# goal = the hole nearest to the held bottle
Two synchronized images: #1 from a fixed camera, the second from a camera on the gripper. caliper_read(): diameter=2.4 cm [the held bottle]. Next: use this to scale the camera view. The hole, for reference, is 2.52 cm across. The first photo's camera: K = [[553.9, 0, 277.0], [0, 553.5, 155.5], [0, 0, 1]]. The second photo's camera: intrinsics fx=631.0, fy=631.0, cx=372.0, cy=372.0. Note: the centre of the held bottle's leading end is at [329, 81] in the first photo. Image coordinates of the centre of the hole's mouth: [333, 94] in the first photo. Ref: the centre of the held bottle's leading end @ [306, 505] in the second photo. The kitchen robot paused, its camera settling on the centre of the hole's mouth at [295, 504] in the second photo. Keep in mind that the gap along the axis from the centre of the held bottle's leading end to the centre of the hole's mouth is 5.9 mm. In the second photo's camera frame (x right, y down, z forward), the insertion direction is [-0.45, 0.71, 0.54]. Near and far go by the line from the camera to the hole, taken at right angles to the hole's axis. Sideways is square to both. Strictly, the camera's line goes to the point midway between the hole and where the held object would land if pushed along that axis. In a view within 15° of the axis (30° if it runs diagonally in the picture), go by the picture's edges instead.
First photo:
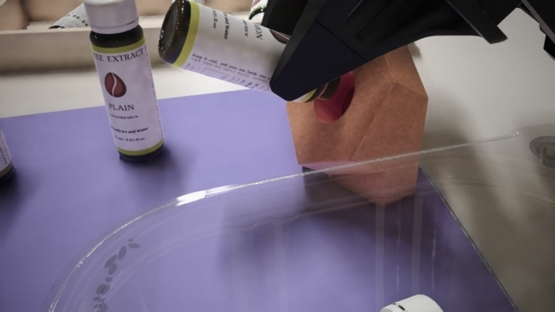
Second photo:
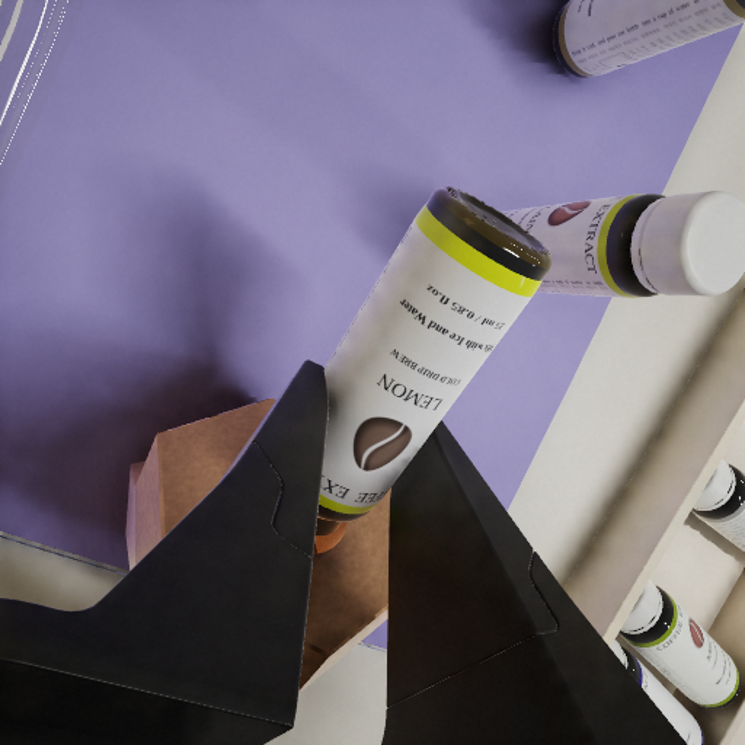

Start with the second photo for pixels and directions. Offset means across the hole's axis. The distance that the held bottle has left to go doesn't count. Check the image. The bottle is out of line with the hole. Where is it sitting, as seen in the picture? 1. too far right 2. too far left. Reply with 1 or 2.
1
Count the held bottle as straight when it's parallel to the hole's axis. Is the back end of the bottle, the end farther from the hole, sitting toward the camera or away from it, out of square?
Away from it
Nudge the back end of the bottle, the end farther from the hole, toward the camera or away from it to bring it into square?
Toward the camera
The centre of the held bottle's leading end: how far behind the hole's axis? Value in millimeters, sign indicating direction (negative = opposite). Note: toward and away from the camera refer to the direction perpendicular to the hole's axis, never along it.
-4.2
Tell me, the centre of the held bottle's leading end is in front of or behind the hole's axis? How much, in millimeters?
4.2 mm in front
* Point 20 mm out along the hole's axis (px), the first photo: [297, 79]
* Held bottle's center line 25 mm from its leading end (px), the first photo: [277, 64]
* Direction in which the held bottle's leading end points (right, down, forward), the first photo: [0.86, 0.20, 0.47]
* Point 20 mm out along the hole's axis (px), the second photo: [333, 446]
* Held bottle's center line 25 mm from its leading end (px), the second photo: [364, 419]
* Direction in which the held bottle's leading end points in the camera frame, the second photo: [-0.49, 0.76, 0.42]
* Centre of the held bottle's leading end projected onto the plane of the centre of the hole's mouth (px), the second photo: [296, 522]
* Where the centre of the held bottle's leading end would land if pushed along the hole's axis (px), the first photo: [339, 85]
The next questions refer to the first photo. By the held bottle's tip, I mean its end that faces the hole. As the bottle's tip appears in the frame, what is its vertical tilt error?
Tip tilted up
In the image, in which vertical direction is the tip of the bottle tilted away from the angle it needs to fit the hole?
Up
